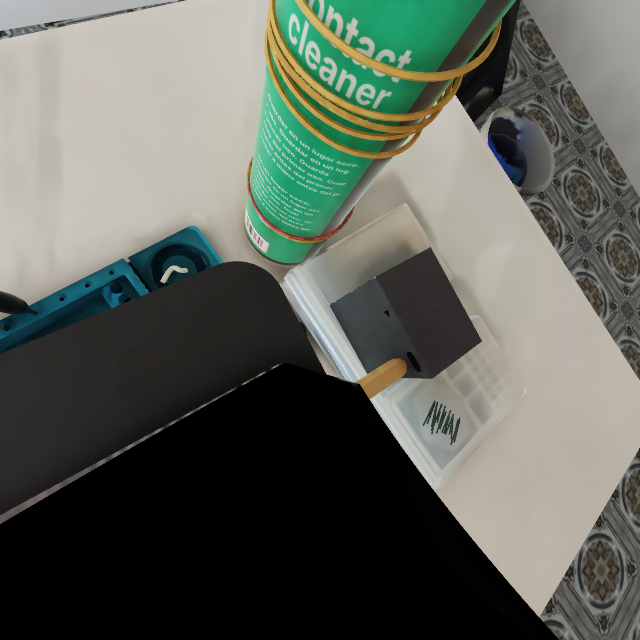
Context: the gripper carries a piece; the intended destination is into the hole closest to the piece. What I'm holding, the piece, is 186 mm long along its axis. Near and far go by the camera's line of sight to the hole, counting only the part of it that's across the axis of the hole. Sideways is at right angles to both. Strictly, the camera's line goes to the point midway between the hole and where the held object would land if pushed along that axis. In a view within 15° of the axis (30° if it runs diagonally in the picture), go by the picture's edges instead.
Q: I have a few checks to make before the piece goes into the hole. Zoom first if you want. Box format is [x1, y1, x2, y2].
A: [370, 330, 470, 430]
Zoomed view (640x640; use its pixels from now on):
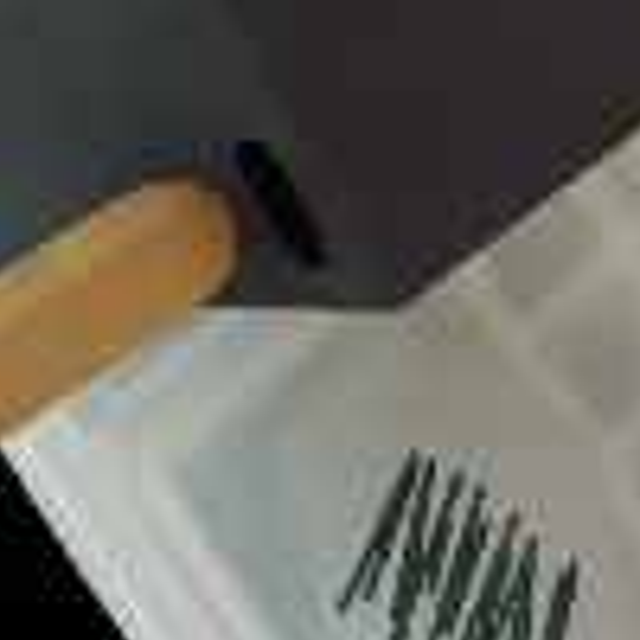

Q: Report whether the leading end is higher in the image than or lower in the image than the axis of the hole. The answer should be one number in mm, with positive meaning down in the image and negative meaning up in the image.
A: -2

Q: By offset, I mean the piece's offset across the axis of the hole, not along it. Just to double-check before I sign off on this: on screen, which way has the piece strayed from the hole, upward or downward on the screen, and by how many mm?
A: Upward, 2 mm

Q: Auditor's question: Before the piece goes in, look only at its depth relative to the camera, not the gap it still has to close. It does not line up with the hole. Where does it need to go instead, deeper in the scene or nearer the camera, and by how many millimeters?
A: Nearer the camera, 3 mm

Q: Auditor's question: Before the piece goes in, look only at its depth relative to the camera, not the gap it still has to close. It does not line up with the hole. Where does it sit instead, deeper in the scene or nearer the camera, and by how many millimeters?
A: Deeper in the scene, 3 mm

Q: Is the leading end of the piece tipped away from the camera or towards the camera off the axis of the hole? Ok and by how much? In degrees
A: away, 1°
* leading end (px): (221, 211)
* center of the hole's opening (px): (281, 204)
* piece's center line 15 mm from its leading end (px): (76, 306)
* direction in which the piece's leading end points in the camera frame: [0.83, -0.43, 0.35]
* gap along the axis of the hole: 3 mm
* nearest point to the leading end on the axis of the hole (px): (252, 225)
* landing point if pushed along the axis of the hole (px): (250, 191)
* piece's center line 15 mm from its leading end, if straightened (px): (77, 311)
